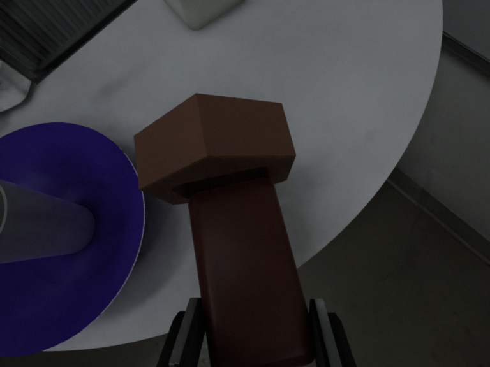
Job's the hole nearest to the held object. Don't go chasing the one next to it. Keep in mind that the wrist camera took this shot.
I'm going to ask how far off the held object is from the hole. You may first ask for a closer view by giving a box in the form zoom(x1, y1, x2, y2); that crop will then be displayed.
zoom(20, 67, 320, 367)
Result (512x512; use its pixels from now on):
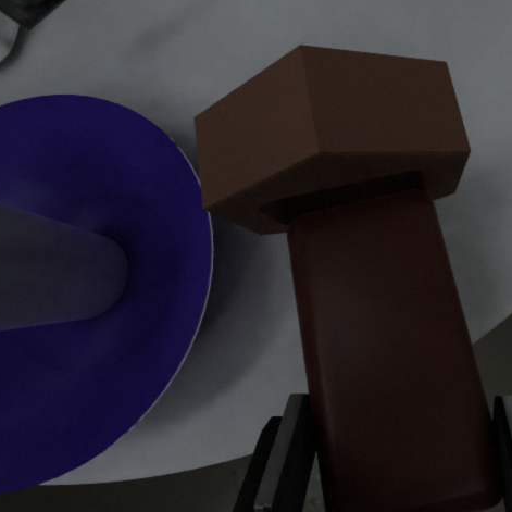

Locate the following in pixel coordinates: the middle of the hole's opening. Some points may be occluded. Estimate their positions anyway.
[348, 200]

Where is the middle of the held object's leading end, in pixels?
[361, 209]

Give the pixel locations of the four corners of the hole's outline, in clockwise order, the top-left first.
[250, 205], [428, 166], [425, 197], [286, 227]

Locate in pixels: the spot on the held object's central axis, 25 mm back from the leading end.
[373, 273]

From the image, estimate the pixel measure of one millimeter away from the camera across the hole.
0.7

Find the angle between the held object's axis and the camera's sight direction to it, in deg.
73

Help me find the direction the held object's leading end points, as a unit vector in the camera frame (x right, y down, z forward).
[-0.20, -0.93, 0.31]

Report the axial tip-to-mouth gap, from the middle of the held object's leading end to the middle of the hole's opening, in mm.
3.0

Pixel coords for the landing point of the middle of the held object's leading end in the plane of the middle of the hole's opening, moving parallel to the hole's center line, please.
[359, 202]

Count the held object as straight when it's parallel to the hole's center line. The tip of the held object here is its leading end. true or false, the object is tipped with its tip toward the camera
false

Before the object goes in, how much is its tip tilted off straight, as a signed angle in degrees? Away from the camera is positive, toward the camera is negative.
+3°

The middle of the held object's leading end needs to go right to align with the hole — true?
No

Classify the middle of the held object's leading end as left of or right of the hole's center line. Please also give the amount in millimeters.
4.1 mm right

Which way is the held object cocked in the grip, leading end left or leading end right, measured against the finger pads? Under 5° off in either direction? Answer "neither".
Left

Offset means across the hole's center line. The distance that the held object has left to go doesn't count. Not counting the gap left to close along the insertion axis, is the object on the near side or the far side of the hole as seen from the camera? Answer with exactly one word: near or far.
far

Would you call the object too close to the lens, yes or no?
No

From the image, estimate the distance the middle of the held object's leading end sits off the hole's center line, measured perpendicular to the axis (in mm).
7.2
